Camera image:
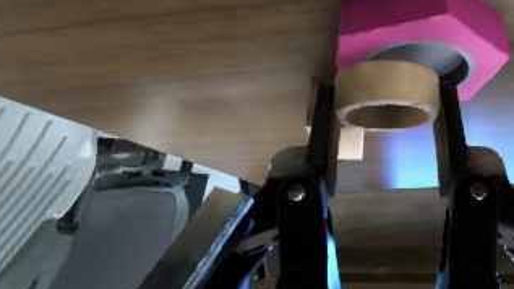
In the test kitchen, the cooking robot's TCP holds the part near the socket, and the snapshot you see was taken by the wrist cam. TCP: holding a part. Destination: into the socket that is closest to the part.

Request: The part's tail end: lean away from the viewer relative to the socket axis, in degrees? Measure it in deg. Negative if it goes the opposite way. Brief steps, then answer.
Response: If it were straight, the part would be seen about 61° from end-on
It's seen about 67° from end-on
Its tail end leans 67 - 61 = 6° away from the viewer, so its leading end points toward the viewer
Answer: 6
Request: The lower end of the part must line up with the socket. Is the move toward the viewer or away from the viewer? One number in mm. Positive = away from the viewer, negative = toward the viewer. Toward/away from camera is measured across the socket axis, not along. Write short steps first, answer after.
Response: Leading end at (386, 82), socket at (415, 74)
Gap along the axis ≈ 5.6 mm
Pushed straight in, it lands at (386, 70)
Its miss has a component of 5.1 px toward the viewer
Scale that way ≈ 1.24 px/mm
Offset = 5.1 / 1.24 = 4.1 mm
Answer: 4.1
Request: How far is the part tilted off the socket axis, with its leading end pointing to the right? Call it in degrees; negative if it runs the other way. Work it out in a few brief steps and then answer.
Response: Leading end at (386, 82)
10 mm back along its center line: (386, 106)
If it were straight, that would be at (386, 105)
The difference has a component of 0.2 px to the right
At about 2.6 px/mm, that's 0.2 / 2.6 = 0.1 mm
Its tail end leans asin(0.1 / 10) = 1° that way, so its leading end points to the left
Answer: -1
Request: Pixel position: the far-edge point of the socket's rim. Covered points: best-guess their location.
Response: (414, 97)
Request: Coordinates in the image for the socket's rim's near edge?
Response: (417, 43)
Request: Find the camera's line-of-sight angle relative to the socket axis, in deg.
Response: 60°
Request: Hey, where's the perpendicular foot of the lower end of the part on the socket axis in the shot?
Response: (416, 86)
